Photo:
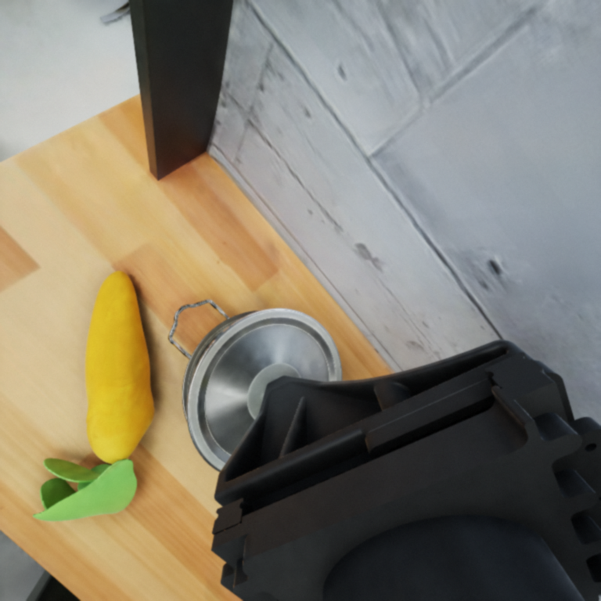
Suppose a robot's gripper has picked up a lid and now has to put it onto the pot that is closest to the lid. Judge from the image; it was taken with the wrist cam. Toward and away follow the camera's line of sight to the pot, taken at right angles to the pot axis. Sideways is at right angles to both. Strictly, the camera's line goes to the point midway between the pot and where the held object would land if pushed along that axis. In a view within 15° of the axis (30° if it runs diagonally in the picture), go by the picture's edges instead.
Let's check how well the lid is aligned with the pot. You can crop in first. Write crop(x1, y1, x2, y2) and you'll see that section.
crop(80, 170, 400, 490)
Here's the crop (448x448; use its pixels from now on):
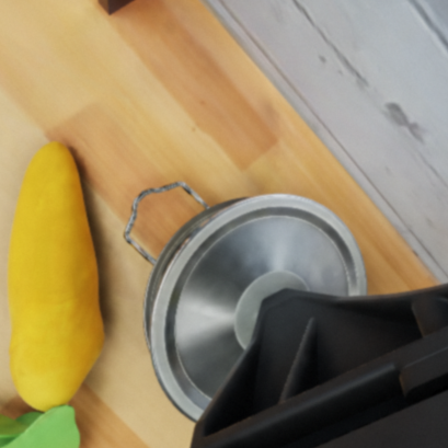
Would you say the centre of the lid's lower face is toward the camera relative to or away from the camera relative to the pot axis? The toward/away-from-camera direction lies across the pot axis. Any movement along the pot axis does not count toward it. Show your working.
Leading end at (271,311), pot at (258,304)
Gap along the axis ≈ 17.6 mm
Pushed straight on, it lands at (261,305)
Its miss has a component of 3.3 px away from the camera
Scale that way ≈ 2.12 px/mm
Offset = 3.3 / 2.12 = 1.6 mm
Answer: away
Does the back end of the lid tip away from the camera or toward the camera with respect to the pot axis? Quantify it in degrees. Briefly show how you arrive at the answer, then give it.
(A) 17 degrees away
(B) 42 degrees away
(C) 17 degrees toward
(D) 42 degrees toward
If it were straight, the lid would be seen about 17° from end-on
It's seen about 34° from end-on
Its back end leans 34 - 17 = 17° away from the camera, so its leading end points toward the camera
Answer: A
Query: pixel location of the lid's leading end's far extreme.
(347,355)
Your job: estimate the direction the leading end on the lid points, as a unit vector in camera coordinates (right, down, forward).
[-0.53, -0.07, 0.85]
